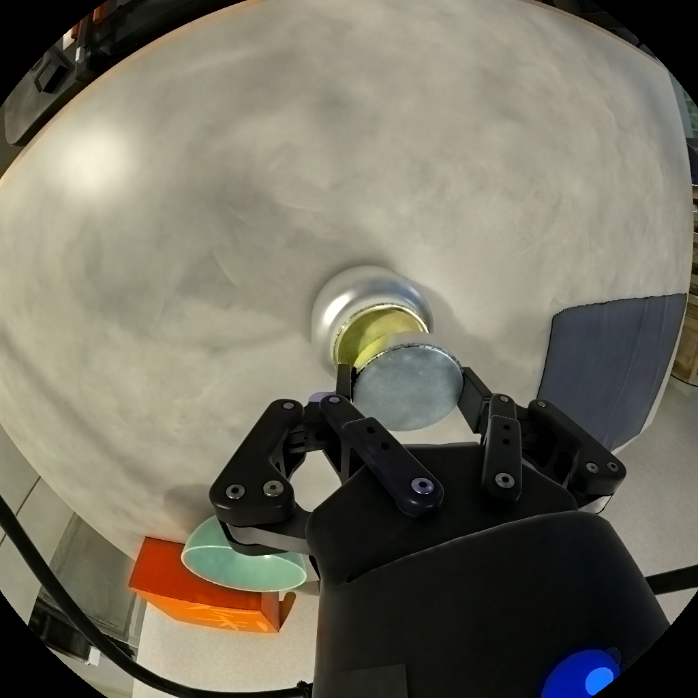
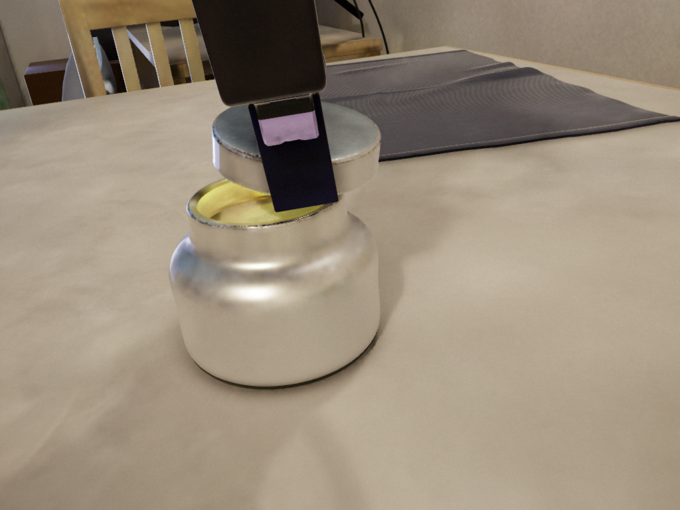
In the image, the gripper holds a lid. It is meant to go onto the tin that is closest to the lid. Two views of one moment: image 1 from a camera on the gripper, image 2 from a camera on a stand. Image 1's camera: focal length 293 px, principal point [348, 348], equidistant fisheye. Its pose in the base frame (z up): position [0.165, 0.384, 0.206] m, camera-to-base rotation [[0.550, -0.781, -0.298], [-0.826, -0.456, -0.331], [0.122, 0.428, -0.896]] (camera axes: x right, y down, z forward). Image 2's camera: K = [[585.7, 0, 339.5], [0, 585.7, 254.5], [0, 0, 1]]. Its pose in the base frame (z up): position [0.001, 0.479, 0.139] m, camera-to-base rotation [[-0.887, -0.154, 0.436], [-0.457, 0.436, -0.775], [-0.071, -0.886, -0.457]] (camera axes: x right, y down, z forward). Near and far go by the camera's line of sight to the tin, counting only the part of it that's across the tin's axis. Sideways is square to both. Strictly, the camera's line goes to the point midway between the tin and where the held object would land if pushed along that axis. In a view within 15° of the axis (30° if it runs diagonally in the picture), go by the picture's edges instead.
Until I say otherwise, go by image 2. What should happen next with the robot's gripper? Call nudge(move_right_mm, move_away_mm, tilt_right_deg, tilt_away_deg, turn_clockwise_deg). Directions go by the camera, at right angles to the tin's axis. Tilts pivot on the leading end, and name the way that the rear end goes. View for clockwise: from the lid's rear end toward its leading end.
nudge(-13.2, -11.6, -7, 8, 0)
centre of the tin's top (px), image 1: [384, 352]
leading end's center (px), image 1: [406, 378]
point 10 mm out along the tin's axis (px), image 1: [388, 361]
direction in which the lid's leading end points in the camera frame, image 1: [0.02, -0.54, 0.84]
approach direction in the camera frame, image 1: [-0.12, -0.43, 0.90]
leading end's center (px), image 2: [296, 158]
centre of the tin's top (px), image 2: [265, 193]
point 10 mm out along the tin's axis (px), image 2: [262, 168]
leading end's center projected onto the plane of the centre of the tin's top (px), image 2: [298, 179]
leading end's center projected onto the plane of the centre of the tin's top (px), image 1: [401, 371]

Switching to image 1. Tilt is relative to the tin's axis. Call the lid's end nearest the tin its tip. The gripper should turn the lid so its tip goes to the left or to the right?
So the tip goes to the left.

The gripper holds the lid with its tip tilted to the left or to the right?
The tip is tilted to the right.

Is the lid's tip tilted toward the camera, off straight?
Yes.
